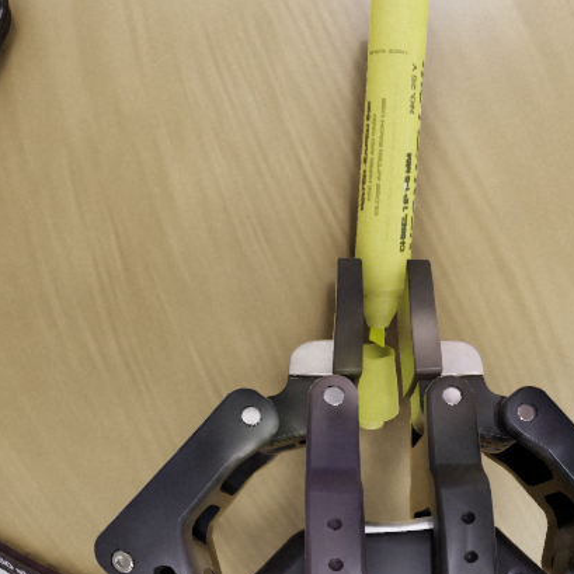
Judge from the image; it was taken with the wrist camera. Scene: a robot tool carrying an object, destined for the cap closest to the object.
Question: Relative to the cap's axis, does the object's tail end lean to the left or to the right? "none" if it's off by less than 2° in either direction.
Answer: Right
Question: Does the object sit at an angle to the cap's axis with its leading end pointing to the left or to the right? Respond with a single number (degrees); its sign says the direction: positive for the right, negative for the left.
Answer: -3
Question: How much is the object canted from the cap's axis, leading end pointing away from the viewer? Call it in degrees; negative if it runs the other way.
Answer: 6
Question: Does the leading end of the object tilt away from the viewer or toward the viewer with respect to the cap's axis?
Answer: Away
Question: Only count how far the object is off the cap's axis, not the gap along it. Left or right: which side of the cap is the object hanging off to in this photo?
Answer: right
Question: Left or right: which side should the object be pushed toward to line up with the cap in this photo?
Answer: left
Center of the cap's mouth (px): x=371, y=351
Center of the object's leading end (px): x=379, y=345
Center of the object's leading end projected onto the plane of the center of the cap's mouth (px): x=379, y=351
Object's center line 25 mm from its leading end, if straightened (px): x=380, y=271
